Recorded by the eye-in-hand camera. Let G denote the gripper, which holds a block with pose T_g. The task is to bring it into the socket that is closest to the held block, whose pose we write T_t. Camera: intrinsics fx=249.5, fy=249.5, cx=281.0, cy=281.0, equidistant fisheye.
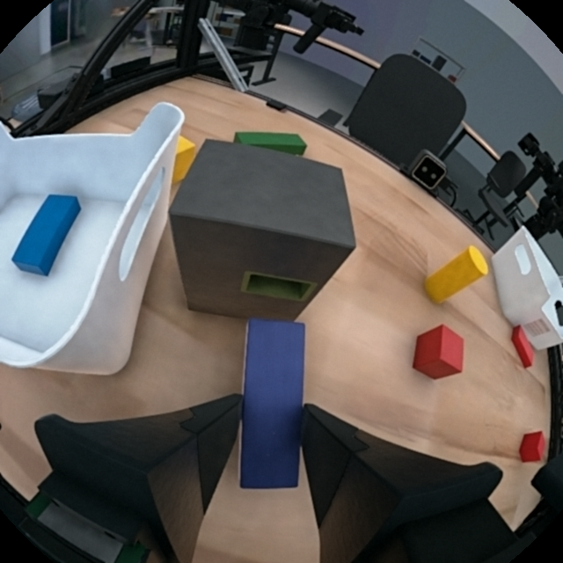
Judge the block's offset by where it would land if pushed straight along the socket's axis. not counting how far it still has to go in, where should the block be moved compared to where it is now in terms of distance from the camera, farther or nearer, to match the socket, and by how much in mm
nearer, 12.1 mm
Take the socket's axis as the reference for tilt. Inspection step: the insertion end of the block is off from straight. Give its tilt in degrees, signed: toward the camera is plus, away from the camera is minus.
8.3°
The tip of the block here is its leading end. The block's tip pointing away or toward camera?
toward
